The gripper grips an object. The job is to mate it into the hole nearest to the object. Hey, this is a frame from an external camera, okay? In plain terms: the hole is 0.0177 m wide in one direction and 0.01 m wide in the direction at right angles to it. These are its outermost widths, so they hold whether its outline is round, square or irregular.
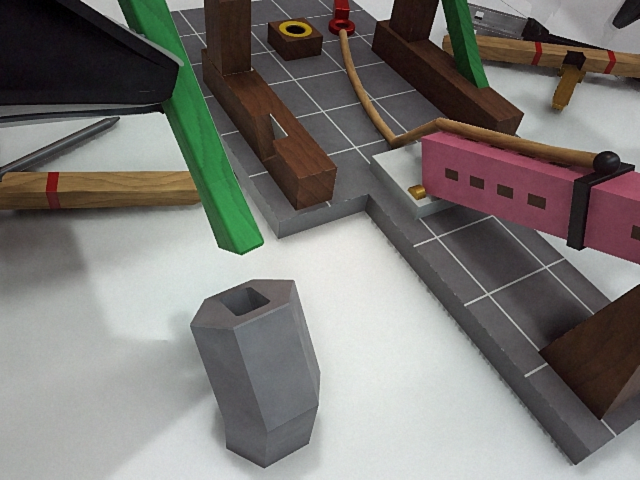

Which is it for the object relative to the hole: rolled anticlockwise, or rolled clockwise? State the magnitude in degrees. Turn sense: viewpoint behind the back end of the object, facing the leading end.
3 degrees anticlockwise

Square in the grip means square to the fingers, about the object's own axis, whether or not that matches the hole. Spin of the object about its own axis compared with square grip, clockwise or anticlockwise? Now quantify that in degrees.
1 degree anticlockwise

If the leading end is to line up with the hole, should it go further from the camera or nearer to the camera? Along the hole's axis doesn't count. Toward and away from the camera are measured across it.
further

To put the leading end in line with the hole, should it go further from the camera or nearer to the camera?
further
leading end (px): (242, 247)

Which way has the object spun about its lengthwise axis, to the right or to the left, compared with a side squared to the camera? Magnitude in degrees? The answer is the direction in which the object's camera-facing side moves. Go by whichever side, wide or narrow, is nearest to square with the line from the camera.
17 degrees right
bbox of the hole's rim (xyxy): [217, 286, 272, 317]
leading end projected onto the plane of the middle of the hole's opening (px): (259, 302)

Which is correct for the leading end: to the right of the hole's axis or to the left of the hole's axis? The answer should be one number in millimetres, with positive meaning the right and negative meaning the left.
4
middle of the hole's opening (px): (243, 300)
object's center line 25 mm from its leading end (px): (204, 156)
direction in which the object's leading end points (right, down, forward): [0.33, 0.90, 0.28]

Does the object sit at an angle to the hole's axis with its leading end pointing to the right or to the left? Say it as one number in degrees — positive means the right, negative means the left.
5

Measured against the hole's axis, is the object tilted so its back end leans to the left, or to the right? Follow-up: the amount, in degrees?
5 degrees left
